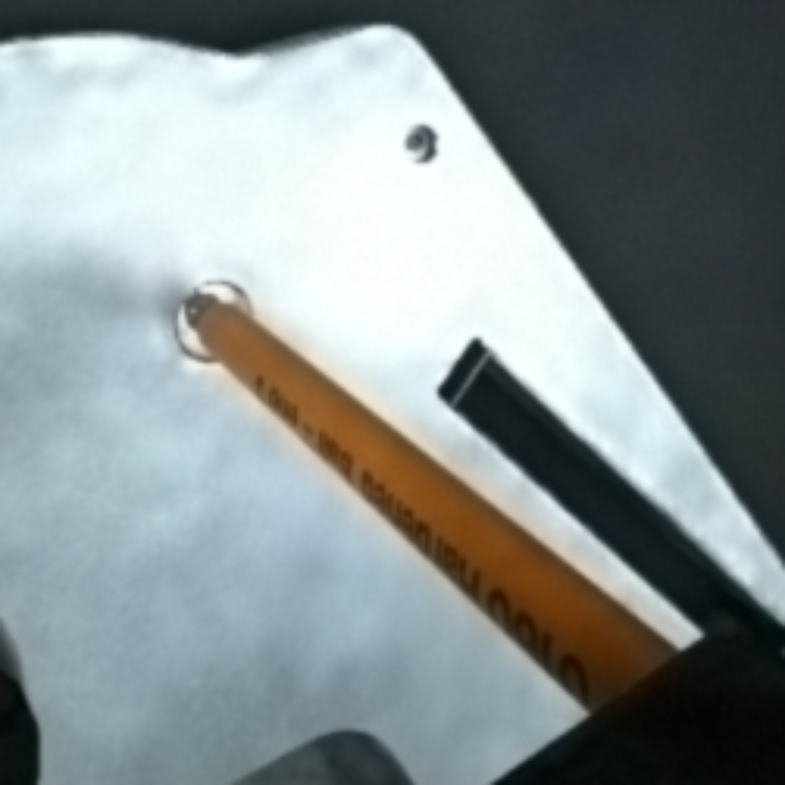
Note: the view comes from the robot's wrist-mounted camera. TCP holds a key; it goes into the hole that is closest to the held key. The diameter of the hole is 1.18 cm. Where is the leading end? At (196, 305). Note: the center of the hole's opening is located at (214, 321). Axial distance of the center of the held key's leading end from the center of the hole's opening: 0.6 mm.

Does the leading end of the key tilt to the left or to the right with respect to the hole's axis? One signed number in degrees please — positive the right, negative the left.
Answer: -5
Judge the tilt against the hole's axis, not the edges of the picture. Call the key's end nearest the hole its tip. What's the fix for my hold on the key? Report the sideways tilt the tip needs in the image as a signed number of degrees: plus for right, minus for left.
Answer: 5°
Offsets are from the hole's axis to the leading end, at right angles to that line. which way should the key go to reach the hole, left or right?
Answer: right
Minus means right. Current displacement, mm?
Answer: 3.2 mm
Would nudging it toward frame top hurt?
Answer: Yes
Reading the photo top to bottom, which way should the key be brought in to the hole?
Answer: Toward the bottom
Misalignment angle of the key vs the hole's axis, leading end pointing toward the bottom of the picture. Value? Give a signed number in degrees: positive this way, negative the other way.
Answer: -5
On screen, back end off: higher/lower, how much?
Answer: Lower, 5°
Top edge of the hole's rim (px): (214, 283)
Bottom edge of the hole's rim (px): (213, 359)
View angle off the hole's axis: 20°
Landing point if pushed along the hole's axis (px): (195, 305)
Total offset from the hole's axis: 0.0043 m
